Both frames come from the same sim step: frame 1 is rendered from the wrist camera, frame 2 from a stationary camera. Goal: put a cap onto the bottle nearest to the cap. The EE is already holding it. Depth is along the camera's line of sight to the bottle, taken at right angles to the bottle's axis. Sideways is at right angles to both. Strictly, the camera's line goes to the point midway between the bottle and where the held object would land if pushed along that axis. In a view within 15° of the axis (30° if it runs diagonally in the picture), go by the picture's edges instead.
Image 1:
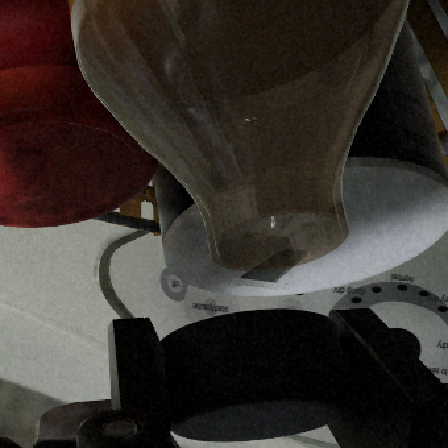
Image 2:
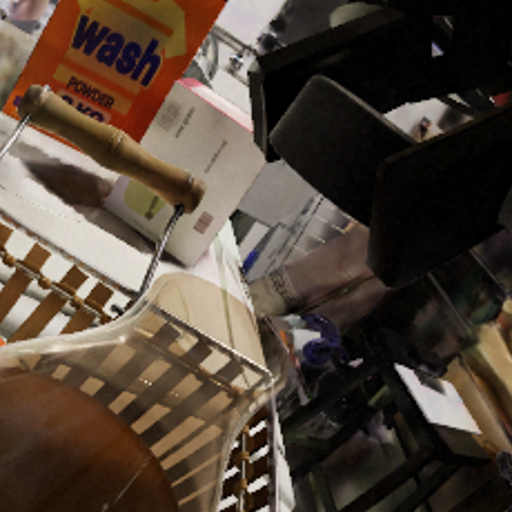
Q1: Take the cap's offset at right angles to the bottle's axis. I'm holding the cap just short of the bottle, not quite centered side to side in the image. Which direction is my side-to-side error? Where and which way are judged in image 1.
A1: Leftward.

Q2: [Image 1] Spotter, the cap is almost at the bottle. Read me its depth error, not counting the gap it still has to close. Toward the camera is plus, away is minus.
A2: +18.4 mm

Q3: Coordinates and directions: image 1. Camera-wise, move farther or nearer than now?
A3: Farther

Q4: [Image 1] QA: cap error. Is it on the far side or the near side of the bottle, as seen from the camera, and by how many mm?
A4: Near side, 18.4 mm
